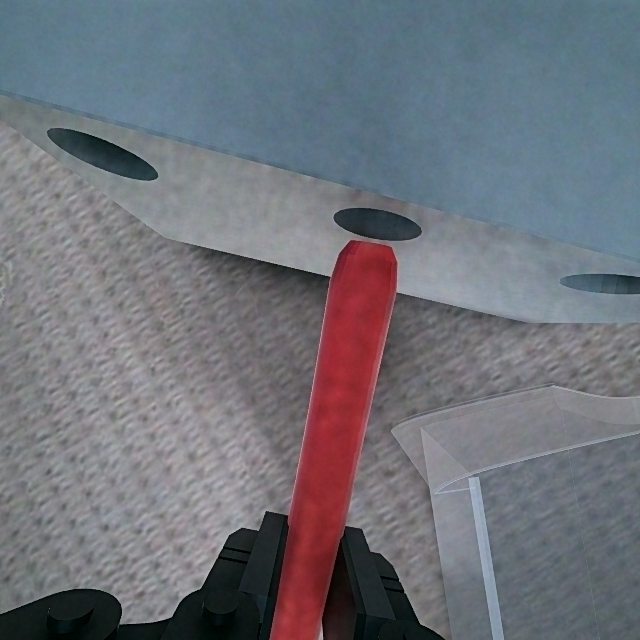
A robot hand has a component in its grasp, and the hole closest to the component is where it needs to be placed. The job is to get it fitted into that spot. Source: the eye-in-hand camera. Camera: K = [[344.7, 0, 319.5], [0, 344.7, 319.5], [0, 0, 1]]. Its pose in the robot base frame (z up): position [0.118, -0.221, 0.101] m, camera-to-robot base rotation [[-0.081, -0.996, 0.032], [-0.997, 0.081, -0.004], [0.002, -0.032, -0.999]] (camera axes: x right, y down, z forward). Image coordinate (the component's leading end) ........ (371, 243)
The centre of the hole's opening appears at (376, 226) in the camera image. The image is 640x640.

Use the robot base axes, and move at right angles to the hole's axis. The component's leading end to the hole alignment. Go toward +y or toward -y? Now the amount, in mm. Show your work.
Move to the right ≈ 0.3 mm, along [-0.29, -0.95, 0.10]
Move away from the viewer ≈ -6.4 mm, along [-0.03, -0.09, -1.00]
y: 0.3 × -0.95 + -6.4 × -0.09 = 0.3 mm
So: 0.3 mm +y

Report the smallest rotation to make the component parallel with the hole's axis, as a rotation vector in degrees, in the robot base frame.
[3, 11, -1]

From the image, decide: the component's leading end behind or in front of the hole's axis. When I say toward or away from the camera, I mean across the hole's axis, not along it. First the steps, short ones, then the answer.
Leading end at (371, 243), hole at (376, 226)
Gap along the axis ≈ 1.8 mm
Pushed straight in, it lands at (373, 235)
Its miss has a component of 9.8 px away from the viewer
Scale that way ≈ 1.53 px/mm
Offset = 9.8 / 1.53 = 6.4 mm
So: behind

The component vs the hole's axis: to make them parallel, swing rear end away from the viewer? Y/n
no

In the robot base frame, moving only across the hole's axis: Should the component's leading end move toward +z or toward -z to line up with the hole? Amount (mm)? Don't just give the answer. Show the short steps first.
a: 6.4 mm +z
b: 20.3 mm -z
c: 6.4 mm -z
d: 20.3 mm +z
Move to the right ≈ 0.3 mm, along [-0.29, -0.95, 0.10]
Move away from the viewer ≈ -6.4 mm, along [-0.03, -0.09, -1.00]
z: 0.3 × 0.1 + -6.4 × -1.0 = 6.4 mm
So: a

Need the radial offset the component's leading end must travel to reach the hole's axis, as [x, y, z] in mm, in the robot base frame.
[0.1, 0.3, 6.4]

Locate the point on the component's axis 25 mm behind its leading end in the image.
(348, 353)

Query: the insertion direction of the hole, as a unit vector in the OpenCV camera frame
[0.21, -0.98, 0.03]

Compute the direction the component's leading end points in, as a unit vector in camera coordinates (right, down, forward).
[0.19, -0.97, -0.17]

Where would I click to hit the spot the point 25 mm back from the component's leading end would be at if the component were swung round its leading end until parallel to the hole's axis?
(347, 356)

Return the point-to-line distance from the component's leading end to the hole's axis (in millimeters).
6.4
